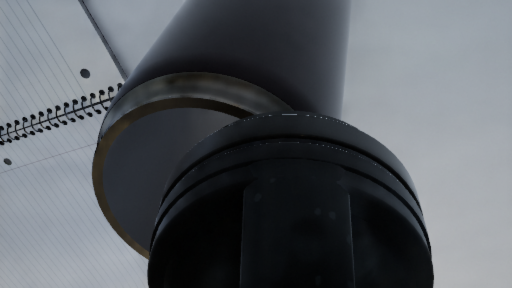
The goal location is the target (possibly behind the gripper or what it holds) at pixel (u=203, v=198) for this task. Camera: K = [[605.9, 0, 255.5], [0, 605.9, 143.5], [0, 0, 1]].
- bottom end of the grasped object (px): (288, 205)
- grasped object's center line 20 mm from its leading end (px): (288, 250)
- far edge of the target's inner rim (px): (186, 270)
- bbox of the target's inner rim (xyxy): [102, 106, 308, 275]
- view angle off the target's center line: 41.1°
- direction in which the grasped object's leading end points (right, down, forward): [0.05, -0.57, 0.82]
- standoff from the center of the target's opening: 6.4 mm
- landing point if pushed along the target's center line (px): (291, 192)
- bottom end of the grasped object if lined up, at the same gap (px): (198, 211)
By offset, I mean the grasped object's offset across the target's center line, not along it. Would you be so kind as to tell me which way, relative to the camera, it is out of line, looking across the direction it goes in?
Toward the camera
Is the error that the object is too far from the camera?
No
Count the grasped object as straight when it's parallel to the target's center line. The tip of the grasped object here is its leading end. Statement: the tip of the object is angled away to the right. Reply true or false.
false
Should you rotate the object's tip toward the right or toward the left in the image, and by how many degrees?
Toward the right, 6.9°
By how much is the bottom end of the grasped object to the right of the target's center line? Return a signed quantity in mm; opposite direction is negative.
+27.1
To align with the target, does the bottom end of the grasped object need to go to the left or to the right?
left
